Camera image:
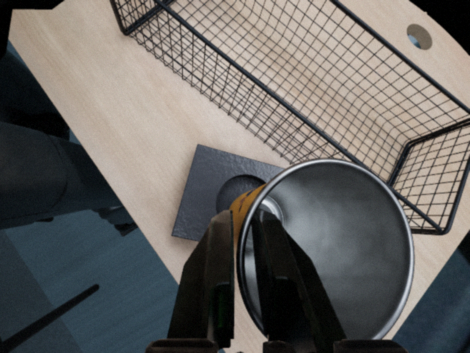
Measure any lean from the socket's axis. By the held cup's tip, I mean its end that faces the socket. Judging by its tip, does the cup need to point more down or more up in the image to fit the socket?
down
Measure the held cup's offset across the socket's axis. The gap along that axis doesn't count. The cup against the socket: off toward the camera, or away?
away
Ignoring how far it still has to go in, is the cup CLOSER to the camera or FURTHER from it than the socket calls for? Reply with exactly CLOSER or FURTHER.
FURTHER
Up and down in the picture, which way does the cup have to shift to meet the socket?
Up
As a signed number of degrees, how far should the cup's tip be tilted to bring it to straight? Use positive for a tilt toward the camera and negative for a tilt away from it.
+2°
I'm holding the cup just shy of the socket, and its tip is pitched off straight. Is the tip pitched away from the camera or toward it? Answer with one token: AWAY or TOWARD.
AWAY
